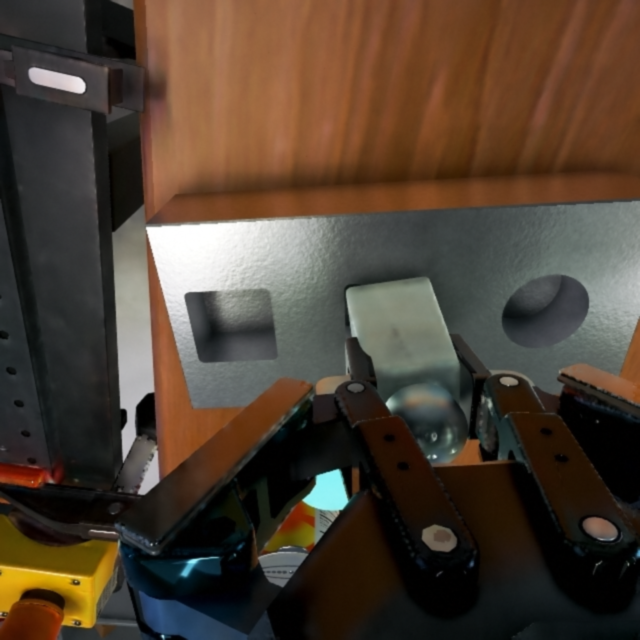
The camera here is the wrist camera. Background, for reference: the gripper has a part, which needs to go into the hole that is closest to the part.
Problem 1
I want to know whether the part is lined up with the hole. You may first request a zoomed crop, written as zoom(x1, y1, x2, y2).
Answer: zoom(230, 210, 530, 510)
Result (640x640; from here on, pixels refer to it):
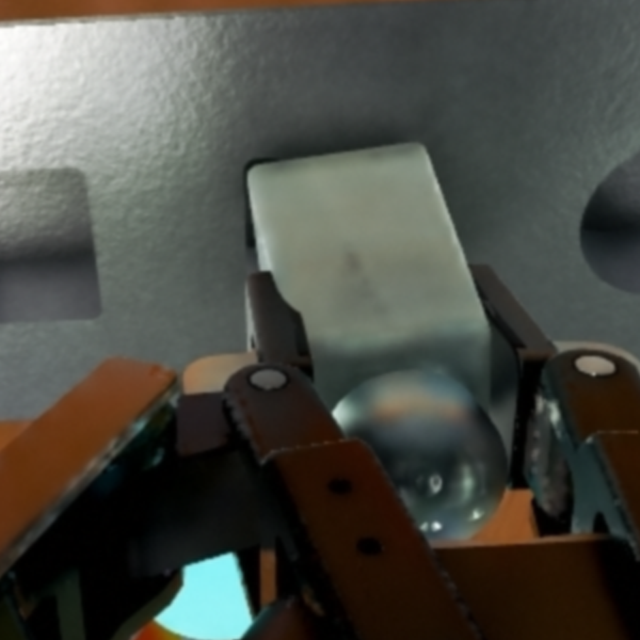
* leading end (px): (341, 228)
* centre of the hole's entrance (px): (335, 235)
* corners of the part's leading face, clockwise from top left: (245, 164), (424, 137), (429, 287), (265, 309)
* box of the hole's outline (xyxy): [243, 149, 431, 312]
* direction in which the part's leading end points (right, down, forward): [-0.02, -0.50, 0.86]
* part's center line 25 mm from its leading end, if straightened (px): (358, 297)
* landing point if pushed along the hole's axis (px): (339, 221)
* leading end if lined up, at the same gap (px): (337, 242)

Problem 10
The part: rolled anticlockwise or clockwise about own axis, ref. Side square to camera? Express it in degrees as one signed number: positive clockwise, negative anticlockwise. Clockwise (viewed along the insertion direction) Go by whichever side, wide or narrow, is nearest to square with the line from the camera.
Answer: 10

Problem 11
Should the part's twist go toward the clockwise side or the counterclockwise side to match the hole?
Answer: clockwise

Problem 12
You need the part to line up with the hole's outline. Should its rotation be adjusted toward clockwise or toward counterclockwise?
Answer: It should be adjusted toward clockwise.

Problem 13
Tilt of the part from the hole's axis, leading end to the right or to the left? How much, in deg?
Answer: 1° left

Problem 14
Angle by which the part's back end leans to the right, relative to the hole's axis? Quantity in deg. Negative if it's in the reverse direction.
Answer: 1

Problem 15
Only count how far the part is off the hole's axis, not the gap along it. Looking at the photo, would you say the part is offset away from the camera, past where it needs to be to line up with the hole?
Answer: No

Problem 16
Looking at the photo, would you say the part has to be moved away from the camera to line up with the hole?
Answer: Yes

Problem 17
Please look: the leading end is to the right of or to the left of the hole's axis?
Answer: right
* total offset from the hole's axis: 3 mm
